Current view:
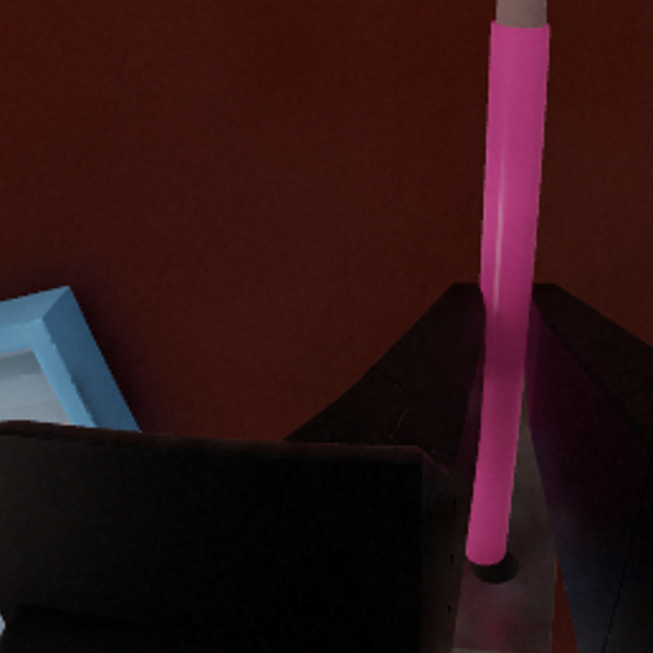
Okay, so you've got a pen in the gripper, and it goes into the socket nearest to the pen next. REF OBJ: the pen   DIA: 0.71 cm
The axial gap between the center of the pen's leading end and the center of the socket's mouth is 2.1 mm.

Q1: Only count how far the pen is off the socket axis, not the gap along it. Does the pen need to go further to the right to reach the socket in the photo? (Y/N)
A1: Y

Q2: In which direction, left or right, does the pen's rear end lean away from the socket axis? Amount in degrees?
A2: 3° right

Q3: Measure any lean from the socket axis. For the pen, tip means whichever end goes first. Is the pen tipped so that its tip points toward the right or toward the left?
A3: Its tip points toward the left.

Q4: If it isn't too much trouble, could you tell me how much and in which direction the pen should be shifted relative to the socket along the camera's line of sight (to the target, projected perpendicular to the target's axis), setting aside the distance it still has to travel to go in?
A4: 2.0 mm toward the camera

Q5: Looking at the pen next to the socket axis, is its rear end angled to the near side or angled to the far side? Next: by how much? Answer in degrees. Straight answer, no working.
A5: 1° to the near side

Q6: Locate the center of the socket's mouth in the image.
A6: (495, 566)

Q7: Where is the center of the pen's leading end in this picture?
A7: (485, 550)

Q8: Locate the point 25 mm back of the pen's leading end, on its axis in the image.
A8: (494, 444)

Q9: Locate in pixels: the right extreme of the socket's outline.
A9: (519, 566)

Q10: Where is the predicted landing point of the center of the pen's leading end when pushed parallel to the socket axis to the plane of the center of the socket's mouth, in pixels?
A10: (485, 558)
